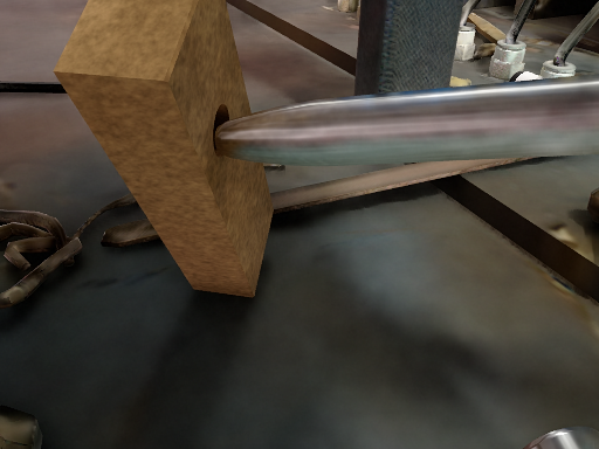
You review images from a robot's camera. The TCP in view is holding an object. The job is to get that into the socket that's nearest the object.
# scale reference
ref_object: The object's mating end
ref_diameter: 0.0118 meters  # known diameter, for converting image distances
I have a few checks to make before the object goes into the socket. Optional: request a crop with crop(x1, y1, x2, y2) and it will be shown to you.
crop(160, 60, 380, 280)
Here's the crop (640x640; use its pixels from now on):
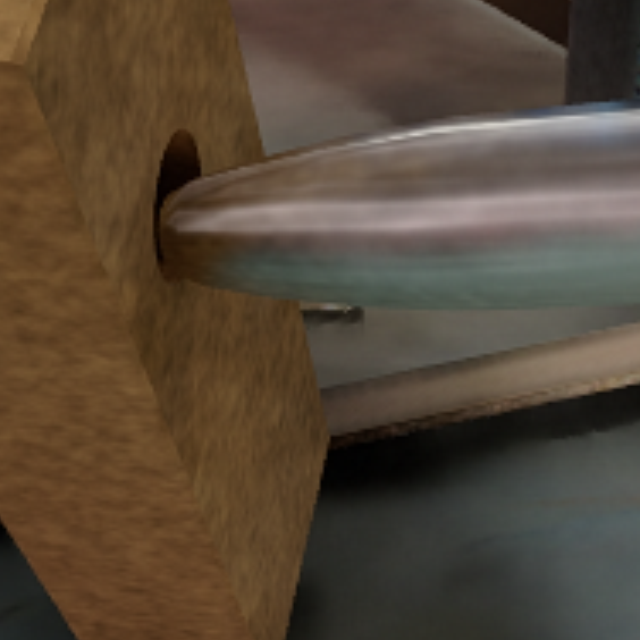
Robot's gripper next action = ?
Tilt the object's tail end 7.9° down in the image and 12.2° away from the camera, pivoting on its leading end. Shift the object 2 mm up in the image and 3 mm away from the camera. Then slide it straight in.
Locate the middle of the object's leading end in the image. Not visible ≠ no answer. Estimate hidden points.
(172, 234)
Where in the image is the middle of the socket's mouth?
(178, 207)
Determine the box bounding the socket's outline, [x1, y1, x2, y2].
[153, 128, 201, 285]
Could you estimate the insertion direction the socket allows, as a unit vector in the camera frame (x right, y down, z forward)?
[-0.98, -0.12, 0.15]
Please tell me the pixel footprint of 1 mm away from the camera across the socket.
3.6
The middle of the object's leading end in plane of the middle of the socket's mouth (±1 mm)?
yes
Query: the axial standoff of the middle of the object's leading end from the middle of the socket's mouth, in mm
1
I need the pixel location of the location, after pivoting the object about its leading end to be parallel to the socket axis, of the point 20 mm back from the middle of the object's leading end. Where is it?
(416, 258)
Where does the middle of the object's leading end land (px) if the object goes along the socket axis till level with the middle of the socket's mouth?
(164, 233)
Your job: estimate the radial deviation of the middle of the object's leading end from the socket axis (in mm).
4
